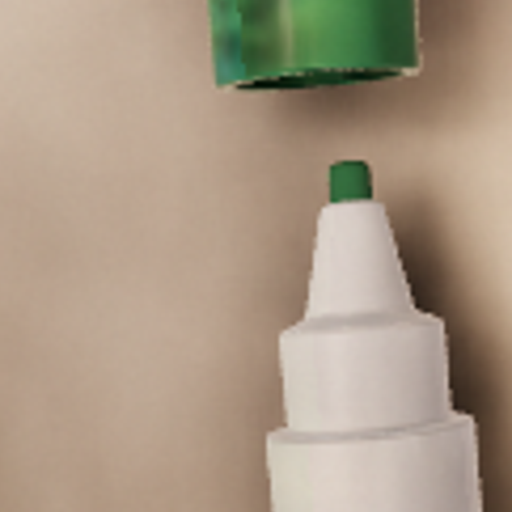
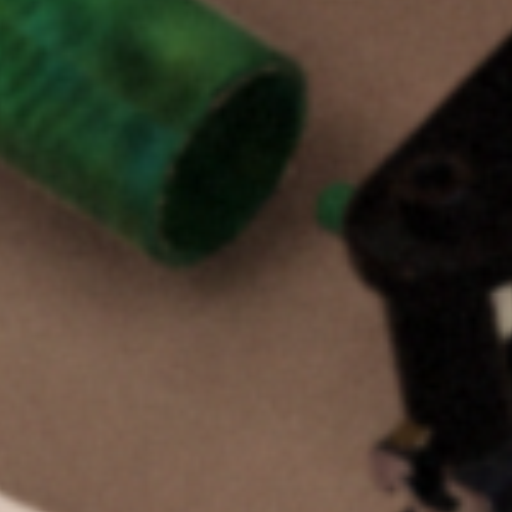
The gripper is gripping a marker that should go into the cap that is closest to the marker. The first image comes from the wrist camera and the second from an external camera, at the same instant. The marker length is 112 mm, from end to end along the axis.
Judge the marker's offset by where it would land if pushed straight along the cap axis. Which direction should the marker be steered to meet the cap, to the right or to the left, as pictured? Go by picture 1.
It should be steered to the left.
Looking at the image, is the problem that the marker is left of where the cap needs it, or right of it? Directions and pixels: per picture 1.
It's right of it.
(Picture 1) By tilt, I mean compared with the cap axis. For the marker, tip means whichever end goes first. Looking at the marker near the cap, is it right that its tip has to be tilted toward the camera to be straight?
Yes
